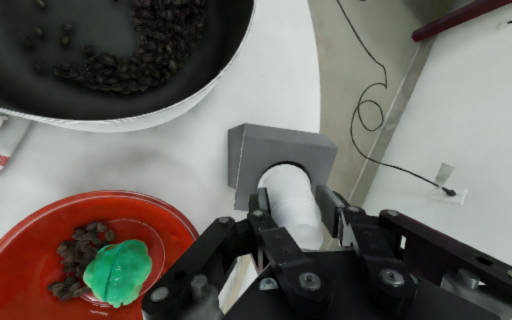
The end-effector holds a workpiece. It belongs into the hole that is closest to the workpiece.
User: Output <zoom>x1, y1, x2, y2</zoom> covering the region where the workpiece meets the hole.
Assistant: <zoom>160, 110, 340, 290</zoom>
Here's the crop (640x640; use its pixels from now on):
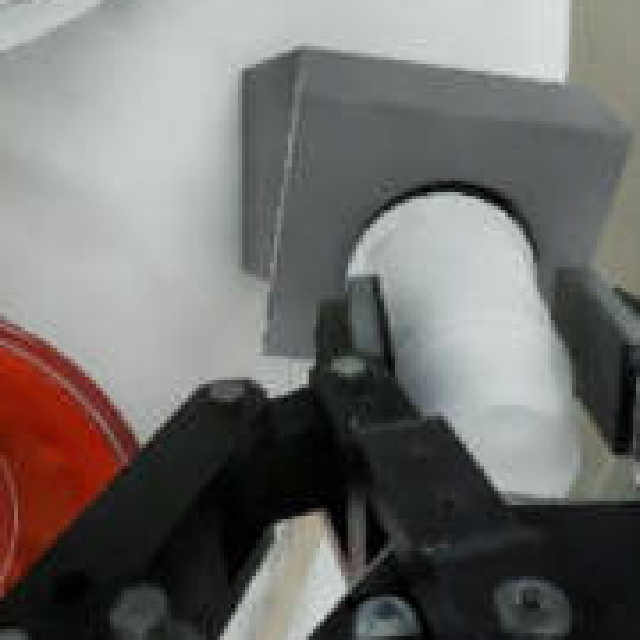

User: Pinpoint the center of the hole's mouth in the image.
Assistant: [445, 267]

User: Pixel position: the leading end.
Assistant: [440, 278]

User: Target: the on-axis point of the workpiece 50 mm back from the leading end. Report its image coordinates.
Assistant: [480, 399]

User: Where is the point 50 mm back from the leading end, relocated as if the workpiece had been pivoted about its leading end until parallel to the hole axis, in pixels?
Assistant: [477, 413]

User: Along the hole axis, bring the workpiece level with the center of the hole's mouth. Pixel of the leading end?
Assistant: [438, 273]

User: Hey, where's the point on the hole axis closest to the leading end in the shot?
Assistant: [446, 272]

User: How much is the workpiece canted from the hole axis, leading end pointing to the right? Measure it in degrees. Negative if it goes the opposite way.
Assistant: -1.3

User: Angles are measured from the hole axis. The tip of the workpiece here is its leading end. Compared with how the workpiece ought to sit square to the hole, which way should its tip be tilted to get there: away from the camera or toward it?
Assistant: Toward it

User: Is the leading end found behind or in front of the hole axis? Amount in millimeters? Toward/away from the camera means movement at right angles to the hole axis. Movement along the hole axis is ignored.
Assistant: behind, 1.2 mm
